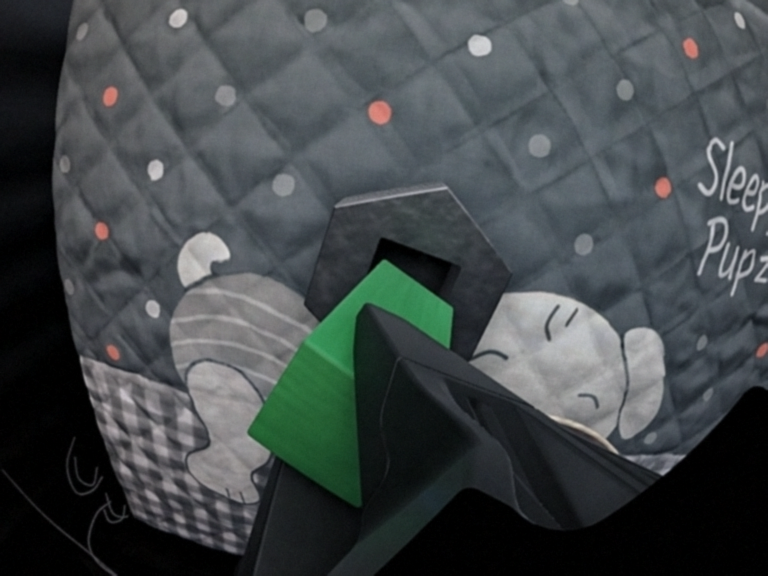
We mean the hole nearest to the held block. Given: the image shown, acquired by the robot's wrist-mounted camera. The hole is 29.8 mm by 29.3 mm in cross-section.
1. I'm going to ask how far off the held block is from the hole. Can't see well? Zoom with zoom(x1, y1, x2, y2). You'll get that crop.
zoom(140, 176, 540, 576)
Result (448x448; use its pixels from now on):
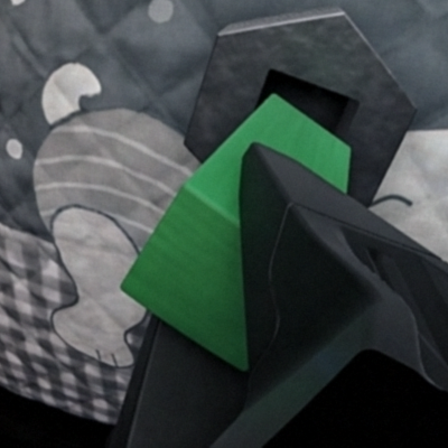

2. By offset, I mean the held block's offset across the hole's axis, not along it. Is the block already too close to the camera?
No

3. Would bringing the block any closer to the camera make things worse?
No

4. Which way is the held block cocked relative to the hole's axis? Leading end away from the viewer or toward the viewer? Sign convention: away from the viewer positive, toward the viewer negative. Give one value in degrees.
4

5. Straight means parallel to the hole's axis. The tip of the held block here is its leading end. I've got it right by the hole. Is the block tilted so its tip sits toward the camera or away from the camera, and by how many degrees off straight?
Tip away from the camera, 4°

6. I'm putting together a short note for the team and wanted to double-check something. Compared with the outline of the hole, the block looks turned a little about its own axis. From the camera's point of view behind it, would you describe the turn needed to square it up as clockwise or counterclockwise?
Counterclockwise

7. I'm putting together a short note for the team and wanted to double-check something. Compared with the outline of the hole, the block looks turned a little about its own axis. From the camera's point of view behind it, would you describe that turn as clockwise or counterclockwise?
Clockwise

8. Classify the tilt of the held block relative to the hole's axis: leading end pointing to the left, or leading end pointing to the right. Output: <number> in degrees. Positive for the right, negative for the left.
8

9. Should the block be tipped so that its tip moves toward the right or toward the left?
Its tip should move toward the left.
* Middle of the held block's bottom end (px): (286, 155)
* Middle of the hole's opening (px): (298, 127)
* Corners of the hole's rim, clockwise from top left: (269, 67), (360, 101), (325, 181), (239, 151)
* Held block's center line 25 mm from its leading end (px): (269, 189)
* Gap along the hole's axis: 8.2 mm
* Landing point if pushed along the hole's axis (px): (287, 145)
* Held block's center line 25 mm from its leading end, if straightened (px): (283, 196)
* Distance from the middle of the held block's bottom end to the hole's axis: 7.1 mm
